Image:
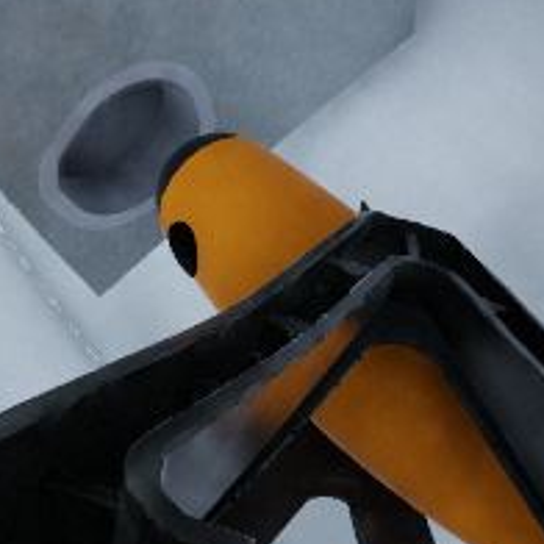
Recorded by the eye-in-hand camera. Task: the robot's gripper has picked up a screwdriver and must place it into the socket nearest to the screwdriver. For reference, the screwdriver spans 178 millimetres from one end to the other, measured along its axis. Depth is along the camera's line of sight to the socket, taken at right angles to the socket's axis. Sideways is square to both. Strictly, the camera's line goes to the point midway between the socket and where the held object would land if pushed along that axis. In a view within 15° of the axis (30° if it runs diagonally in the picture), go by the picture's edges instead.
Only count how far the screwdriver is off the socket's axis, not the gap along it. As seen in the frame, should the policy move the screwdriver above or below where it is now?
Below
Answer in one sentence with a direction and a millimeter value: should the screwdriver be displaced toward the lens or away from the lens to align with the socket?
It should be displaced 4 mm toward the lens.
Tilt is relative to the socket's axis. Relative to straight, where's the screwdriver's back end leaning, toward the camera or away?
It's leaning toward the camera.
